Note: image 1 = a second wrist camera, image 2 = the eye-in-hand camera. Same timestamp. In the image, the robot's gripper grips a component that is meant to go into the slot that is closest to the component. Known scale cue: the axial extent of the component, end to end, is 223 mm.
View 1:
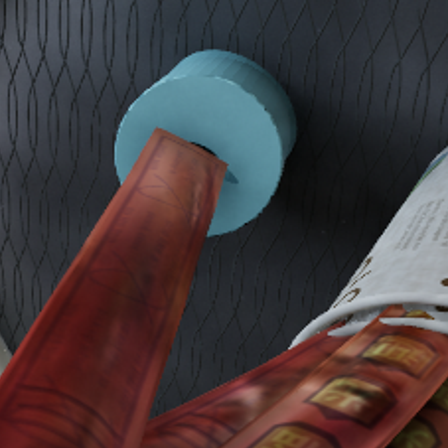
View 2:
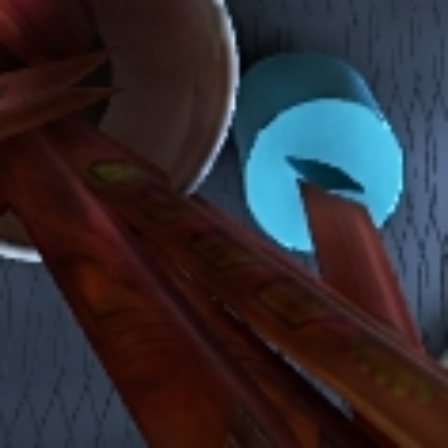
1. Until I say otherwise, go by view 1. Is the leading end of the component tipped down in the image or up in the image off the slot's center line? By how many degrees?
Up, 5 degrees
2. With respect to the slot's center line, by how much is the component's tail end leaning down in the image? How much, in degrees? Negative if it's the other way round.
+5
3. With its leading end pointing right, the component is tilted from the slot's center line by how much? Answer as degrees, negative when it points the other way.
-1
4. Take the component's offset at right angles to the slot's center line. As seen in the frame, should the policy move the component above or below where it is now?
Below
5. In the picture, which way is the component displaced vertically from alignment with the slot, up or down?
Up
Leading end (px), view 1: (192, 144)
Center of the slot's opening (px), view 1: (197, 157)
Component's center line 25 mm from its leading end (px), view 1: (182, 167)
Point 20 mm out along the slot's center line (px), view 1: (188, 171)
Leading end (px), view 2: (329, 190)
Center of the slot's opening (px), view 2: (324, 176)
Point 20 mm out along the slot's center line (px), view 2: (333, 204)
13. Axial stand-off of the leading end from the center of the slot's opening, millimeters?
Can't tell exactly from this far: roughly 0 to 6 mm. A closer look would settle it.
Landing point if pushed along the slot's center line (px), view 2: (329, 188)
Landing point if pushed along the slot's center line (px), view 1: (193, 143)
